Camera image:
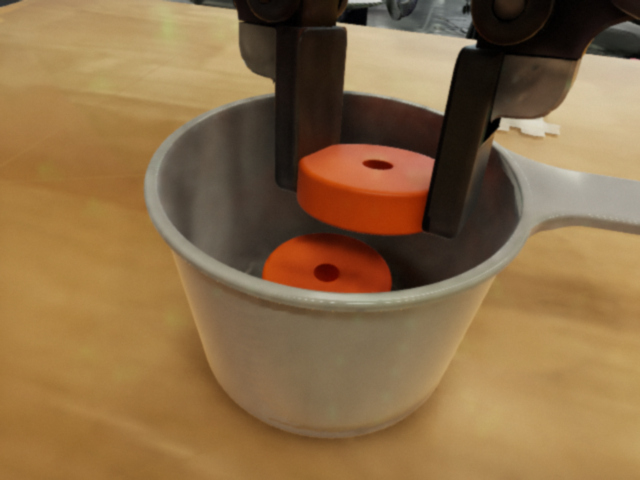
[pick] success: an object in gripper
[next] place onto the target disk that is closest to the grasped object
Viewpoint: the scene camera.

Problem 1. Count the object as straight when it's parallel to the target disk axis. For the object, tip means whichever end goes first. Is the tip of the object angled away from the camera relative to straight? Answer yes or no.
no
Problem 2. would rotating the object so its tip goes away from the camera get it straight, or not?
yes
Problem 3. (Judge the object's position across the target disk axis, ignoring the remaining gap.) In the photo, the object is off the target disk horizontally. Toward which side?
The right side
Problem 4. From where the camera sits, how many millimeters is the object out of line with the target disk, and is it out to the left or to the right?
9.5 mm, to the right
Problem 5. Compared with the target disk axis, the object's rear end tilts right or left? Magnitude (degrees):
0°
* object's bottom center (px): [370, 203]
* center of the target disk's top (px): [327, 272]
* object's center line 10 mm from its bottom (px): [376, 164]
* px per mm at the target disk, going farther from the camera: 2.5
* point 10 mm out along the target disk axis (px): [329, 246]
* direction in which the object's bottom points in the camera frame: [-0.07, 0.89, 0.46]
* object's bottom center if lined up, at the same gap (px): [332, 200]
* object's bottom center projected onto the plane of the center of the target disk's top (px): [360, 274]
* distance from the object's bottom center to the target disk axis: 9.5 mm
